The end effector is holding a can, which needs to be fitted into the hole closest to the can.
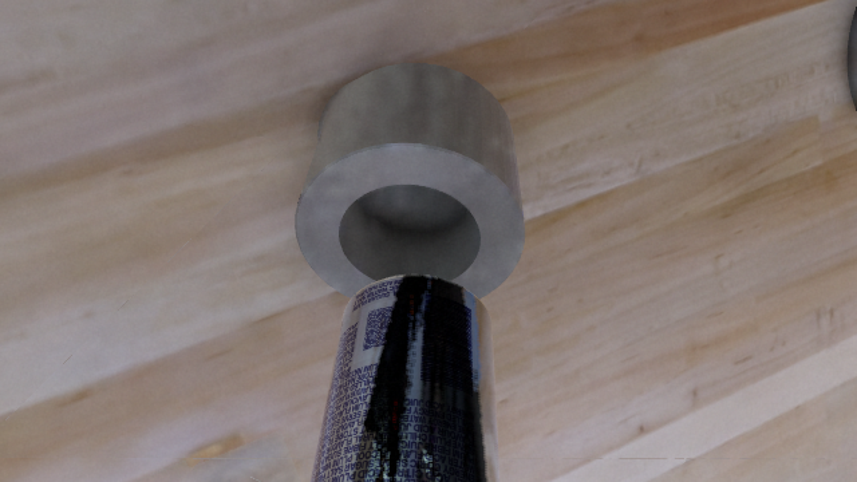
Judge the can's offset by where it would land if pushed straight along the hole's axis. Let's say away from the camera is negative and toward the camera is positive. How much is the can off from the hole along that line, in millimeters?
-6.7 mm

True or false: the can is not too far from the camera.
False

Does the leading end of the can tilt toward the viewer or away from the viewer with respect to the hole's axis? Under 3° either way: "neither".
neither
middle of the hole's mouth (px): (409, 240)
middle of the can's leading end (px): (418, 315)
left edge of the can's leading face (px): (354, 310)
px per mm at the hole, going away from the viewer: 1.8
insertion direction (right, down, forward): [0.04, -0.68, 0.73]

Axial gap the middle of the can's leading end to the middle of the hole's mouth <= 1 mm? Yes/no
no
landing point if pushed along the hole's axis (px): (422, 254)
